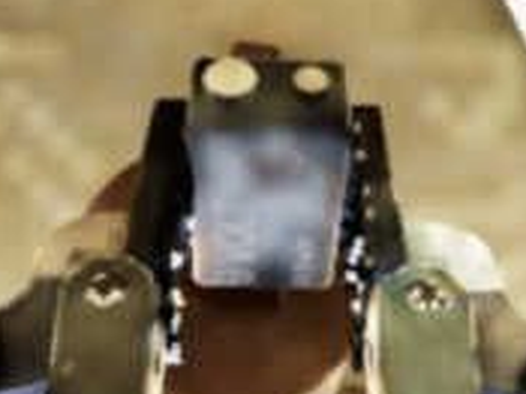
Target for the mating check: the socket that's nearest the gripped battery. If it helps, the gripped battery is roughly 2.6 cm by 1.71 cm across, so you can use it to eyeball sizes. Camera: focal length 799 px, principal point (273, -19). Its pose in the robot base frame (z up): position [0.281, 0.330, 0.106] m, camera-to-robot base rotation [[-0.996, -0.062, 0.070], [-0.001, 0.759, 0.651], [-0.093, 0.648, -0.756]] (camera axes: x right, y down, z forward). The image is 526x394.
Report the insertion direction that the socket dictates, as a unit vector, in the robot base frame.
[0.11, 0.99, 0.00]
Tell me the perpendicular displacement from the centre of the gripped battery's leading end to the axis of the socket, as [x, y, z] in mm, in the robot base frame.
[7.7, -0.9, -2.0]
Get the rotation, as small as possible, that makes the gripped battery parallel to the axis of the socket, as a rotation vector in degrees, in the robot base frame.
[-2, 0, -5]
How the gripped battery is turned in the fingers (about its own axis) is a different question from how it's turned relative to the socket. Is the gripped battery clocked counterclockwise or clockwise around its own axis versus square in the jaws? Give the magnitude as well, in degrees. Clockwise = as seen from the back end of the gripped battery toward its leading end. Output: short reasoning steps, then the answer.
Across its leading end, its midline runs from (197, 248) to (329, 252)
Square in the fingers, that would run from (197, 248) to (329, 252)
So it's rolled about 0°
So: 0°
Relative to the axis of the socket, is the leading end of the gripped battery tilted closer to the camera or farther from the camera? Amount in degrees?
closer, 2°
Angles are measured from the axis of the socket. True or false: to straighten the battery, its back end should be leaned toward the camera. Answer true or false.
true
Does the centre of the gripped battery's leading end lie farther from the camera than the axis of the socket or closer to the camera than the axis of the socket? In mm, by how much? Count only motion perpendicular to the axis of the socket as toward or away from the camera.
closer, 1.8 mm
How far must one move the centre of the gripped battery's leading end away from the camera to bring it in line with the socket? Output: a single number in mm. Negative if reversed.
+1.8
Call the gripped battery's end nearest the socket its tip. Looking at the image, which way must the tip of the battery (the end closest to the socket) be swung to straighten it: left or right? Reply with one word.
left
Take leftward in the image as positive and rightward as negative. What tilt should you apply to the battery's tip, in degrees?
5°
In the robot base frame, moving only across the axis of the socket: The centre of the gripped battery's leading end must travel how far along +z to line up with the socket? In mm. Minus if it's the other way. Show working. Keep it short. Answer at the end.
Move right ≈ -7.8 mm, along [-0.99, 0.11, 0.03]
Move farther from the camera ≈ 1.8 mm, along [-0.03, 0.00, -1.00]
z: -7.8 × 0.03 + 1.8 × -1.0 = -2.0 mm
So: -2.0
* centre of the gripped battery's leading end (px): (263, 250)
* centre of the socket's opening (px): (222, 258)
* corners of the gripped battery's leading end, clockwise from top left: (200, 211), (327, 215), (330, 292), (193, 288)
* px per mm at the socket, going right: 4.9
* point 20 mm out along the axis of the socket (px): (230, 202)
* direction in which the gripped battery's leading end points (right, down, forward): [-0.03, 0.78, 0.63]
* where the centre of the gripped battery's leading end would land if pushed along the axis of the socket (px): (258, 272)
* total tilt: 5°
